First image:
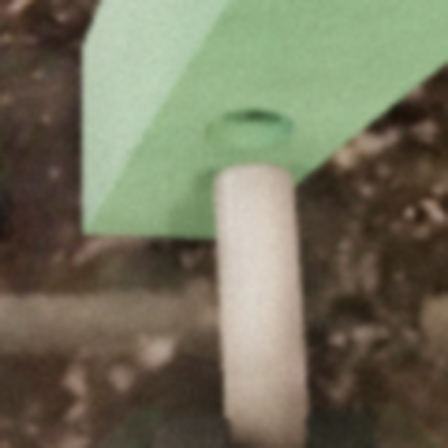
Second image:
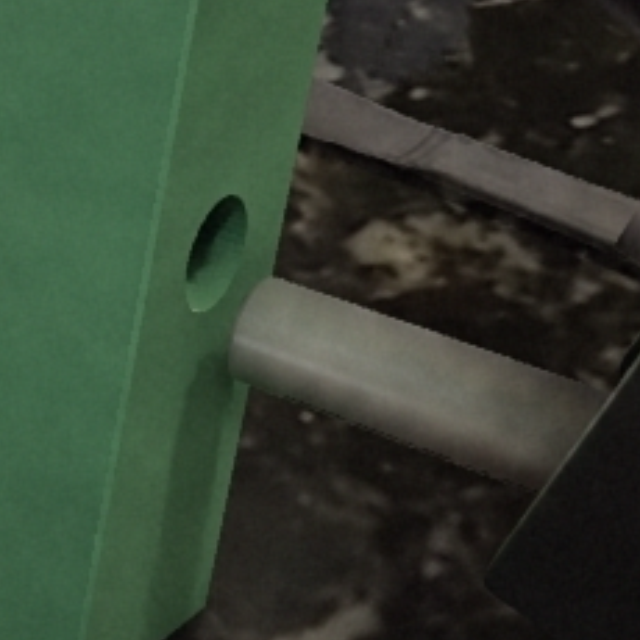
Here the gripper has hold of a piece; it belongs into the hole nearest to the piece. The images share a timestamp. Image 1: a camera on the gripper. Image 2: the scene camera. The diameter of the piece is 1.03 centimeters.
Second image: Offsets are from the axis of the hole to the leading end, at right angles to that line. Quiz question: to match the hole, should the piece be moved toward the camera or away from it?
Toward it
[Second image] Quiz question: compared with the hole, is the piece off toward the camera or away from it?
Away from it
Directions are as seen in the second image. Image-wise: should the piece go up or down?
Up
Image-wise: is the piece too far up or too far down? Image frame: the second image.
Too far down
